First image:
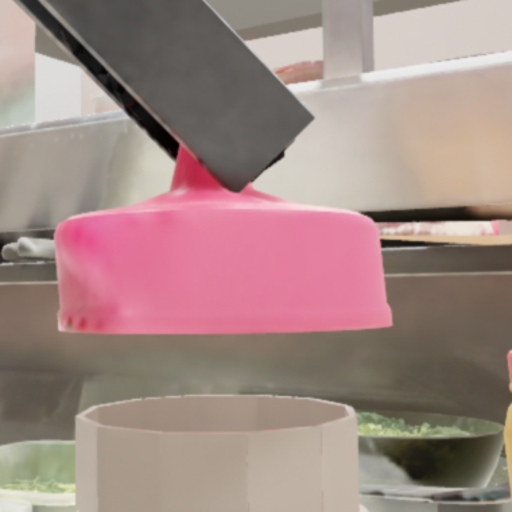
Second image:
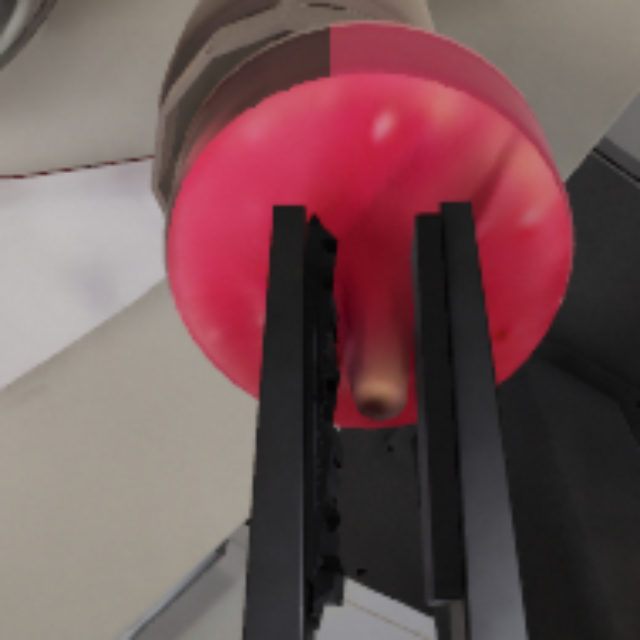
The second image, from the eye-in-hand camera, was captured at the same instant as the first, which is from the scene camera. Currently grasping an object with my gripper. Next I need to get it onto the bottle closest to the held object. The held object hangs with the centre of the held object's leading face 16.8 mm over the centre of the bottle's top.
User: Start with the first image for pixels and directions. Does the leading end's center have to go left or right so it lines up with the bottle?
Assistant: Left
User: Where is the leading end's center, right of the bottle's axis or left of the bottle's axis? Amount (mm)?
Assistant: Right, 1.6 mm
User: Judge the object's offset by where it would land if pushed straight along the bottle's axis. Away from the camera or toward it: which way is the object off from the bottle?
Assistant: toward
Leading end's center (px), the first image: [224, 326]
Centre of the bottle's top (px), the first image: [217, 410]
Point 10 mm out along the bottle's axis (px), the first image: [216, 359]
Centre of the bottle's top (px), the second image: [305, 174]
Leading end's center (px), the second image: [365, 205]
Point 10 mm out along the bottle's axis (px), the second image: [304, 195]
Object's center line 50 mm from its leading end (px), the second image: [376, 366]
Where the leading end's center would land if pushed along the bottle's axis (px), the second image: [362, 169]
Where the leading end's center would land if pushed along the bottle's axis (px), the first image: [225, 418]
